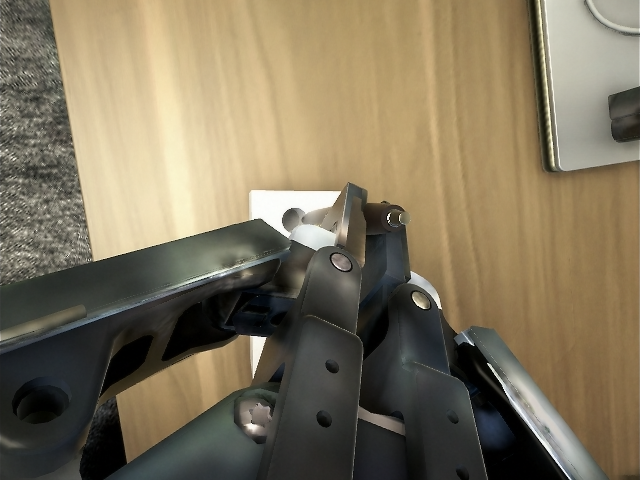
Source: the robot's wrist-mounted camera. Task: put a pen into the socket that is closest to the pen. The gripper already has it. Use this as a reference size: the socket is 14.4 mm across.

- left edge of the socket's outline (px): (281,220)
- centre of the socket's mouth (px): (294,220)
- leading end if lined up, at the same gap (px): (295,220)
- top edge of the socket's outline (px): (294,207)

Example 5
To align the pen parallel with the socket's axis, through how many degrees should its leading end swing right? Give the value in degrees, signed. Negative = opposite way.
0

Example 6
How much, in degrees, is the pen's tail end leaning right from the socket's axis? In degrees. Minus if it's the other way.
0
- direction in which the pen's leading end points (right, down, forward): [-0.20, -0.04, 0.98]

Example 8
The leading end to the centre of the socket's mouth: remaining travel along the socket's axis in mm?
Unclear from nearly end-on: probably 0 to 13 mm. A side view would settle it.
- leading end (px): (306,219)
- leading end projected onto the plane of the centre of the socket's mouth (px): (305,219)

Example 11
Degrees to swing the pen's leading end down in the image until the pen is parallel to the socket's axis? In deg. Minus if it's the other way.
-1
